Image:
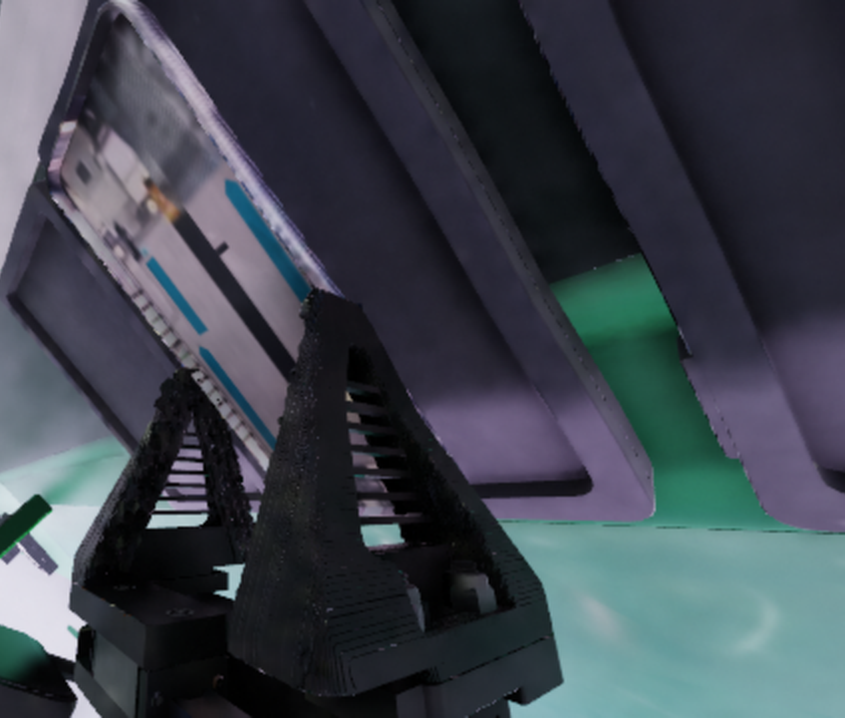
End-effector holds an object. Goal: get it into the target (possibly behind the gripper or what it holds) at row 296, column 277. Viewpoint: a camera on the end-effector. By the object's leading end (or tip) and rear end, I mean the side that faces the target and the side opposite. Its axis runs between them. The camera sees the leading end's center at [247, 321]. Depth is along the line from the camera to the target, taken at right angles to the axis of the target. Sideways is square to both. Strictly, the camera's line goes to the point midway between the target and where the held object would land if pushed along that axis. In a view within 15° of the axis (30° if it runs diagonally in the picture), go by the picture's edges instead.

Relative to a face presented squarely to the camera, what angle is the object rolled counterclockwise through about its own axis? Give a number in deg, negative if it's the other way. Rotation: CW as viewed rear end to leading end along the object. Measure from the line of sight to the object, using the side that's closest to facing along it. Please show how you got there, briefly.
Across its leading end, its midline runs from [86, 100] to [380, 504]
Square to the camera, that would run from [79, 126] to [403, 502]
So it's rolled about 7° clockwise
Answer: -7
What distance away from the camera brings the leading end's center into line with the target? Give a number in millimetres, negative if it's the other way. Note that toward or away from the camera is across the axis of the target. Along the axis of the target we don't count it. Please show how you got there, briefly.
Leading end at [247, 321], target at [277, 296]
Gap along the axis ≈ 35.2 mm
Pushed straight in, it lands at [298, 277]
Its miss has a component of 28.8 px toward the camera
Scale that way ≈ 1.92 px/mm
Offset = 28.8 / 1.92 = 15.0 mm
Answer: 15.0
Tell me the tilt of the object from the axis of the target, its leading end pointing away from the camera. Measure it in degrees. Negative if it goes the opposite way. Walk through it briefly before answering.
If it were straight, the object would be seen about 48° from end-on
It's seen about 48° from end-on
Its rear end leans 48 - 48 = 0°
Answer: 0
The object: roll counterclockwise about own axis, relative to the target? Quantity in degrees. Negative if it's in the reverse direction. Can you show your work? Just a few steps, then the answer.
Across its leading end, its midline runs from [86, 100] to [380, 504]
Matched to the target, that would run from [87, 99] to [379, 504]
So it's rolled about 0°
Answer: 0
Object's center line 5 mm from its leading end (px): [239, 329]
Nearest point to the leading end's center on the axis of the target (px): [227, 340]
